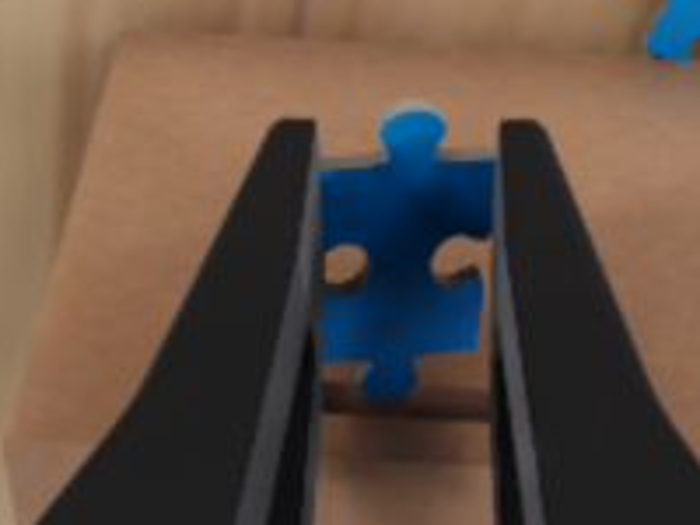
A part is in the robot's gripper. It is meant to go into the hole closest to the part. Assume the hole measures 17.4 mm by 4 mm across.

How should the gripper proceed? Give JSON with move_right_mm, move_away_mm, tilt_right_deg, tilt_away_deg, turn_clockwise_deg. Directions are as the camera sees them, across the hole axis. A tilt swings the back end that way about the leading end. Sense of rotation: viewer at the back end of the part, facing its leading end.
{"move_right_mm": 2.7, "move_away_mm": 0.1, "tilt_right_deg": -1, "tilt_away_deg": -2, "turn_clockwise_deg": 13}
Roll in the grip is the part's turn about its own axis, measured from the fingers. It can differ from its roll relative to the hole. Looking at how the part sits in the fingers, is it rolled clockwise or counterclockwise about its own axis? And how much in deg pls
counterclockwise, 14 degrees
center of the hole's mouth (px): (415, 402)
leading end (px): (385, 392)
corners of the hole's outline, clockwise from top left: (319, 381), (510, 391), (512, 423), (317, 413)
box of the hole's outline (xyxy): [317, 381, 512, 423]
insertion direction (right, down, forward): [-0.04, 0.72, 0.69]
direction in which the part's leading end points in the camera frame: [-0.06, 0.74, 0.67]
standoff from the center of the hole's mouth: 1.1 mm
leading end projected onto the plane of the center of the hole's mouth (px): (385, 401)
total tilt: 2 degrees
